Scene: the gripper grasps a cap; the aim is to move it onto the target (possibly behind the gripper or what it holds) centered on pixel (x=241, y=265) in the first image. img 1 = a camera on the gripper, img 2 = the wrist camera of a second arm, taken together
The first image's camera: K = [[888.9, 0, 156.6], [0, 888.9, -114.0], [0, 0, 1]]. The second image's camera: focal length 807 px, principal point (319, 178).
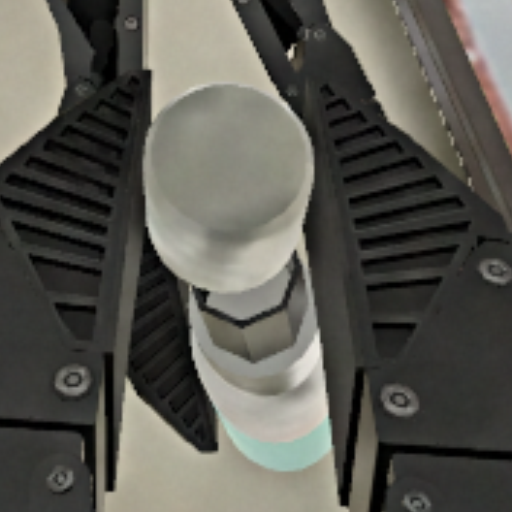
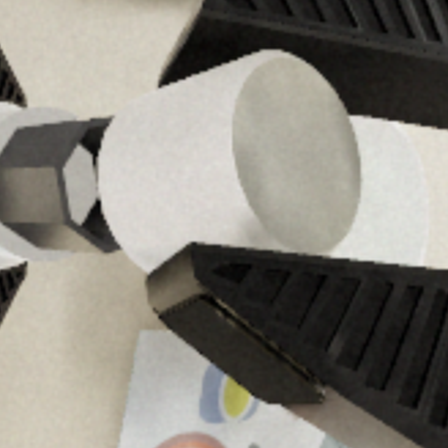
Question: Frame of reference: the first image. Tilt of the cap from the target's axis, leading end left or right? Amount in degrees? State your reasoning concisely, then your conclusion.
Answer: Leading end at (223, 212)
20 mm back along its center line: (227, 167)
If it were straight, that would be at (209, 165)
The difference has a component of 16.8 px right
At about 5.53 px/mm, that's 16.8 / 5.53 = 3.0 mm
Its tail end leans asin(3.0 / 20) = 9° that way, so its leading end points left
So: left, 9°
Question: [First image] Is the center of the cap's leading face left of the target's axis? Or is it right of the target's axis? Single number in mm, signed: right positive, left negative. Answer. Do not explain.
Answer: -0.5
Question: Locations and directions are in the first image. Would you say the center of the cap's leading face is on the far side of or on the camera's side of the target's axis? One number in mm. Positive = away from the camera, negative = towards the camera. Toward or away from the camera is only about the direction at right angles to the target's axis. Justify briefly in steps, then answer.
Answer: The first image: leading end at (223, 212), target at (241, 265)
The second image: leading end at (178, 186), target at (118, 182)
Let g be the gap along the axis, d the offset away from the first image's camera, and s the offset to the right in the first image
s ≈ -0.5 mm
In the first image it looks 10.1 mm out along the axis: 0.37 g + 0.93 d = 10.1
In the second image it looks 9.1 mm out along the axis: 0.57 g - 0.82 d - 0.05 s = 9.1
Solving: g = 20.1 mm, d = 2.9 mm
So: 2.9
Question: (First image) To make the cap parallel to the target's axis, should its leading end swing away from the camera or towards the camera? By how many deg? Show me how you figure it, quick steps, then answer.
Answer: If it were straight, the cap would be seen about 25° from end-on
It's seen about 22° from end-on
Its tail end leans 25 - 22 = 3° towards the camera, so its leading end points away from the camera
So: towards, 3°
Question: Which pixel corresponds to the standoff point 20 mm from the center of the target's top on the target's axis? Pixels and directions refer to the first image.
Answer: (230, 225)
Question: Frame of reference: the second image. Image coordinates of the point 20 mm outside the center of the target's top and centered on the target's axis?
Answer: (191, 181)
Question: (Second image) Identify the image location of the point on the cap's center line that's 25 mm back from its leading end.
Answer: (298, 155)
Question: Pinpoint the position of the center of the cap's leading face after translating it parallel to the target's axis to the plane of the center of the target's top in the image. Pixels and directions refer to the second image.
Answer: (105, 187)
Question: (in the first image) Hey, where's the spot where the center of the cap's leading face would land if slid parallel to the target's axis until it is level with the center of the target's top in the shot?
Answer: (235, 252)
